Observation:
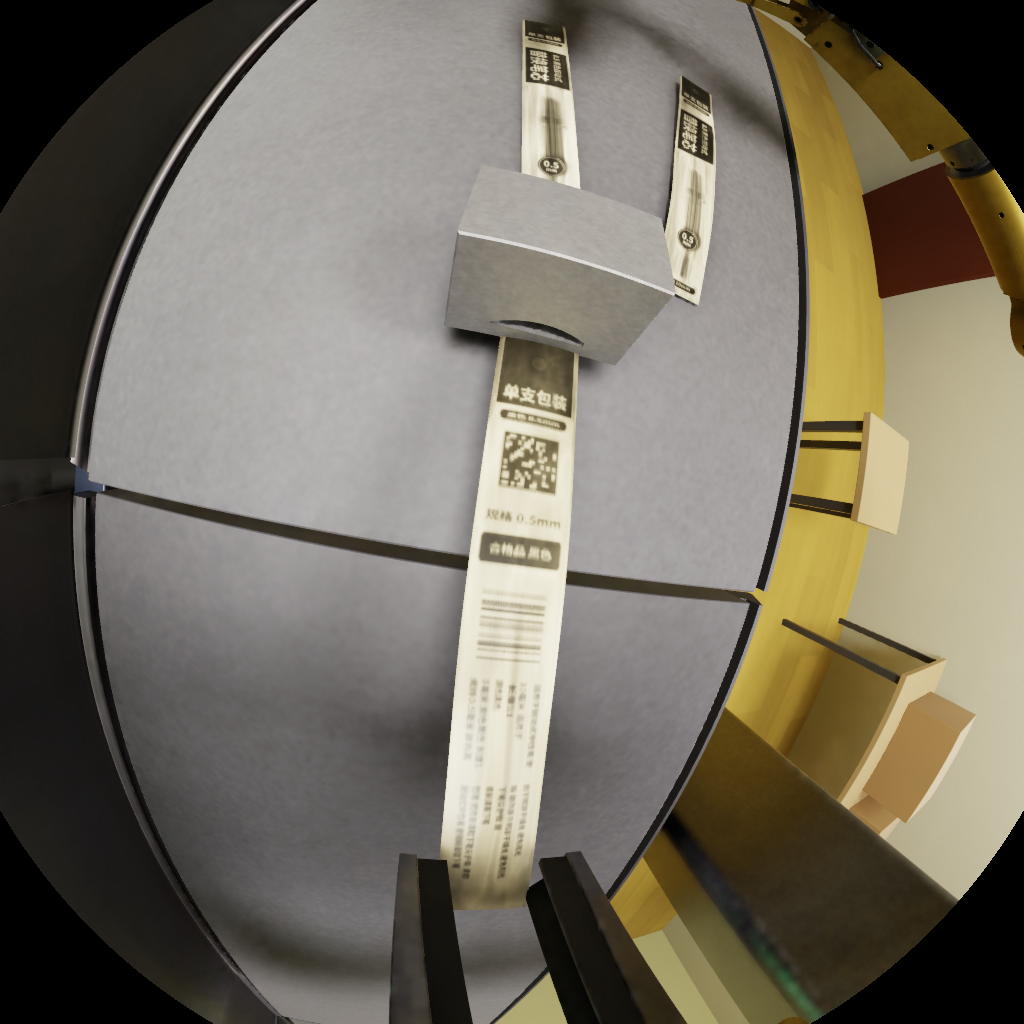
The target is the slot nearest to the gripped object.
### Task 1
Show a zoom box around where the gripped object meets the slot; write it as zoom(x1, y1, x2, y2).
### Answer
zoom(390, 210, 790, 610)
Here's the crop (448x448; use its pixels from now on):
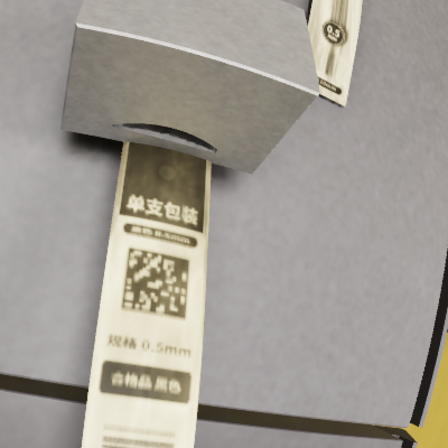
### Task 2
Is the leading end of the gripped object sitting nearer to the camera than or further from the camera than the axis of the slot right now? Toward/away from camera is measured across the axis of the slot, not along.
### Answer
further
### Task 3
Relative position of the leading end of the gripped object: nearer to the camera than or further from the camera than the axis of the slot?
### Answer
further
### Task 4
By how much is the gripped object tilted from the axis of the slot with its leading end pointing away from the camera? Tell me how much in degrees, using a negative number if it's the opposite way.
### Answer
1
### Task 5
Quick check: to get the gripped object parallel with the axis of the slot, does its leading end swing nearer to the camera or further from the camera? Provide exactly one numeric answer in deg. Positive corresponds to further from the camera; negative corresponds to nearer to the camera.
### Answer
-1
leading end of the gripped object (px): (168,150)
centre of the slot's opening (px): (167,133)
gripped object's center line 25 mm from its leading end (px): (162,223)
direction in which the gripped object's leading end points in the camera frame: [0.10, -0.96, 0.27]
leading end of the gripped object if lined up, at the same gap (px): (166,136)
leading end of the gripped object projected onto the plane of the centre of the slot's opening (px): (169,147)
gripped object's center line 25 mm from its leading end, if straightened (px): (161,224)
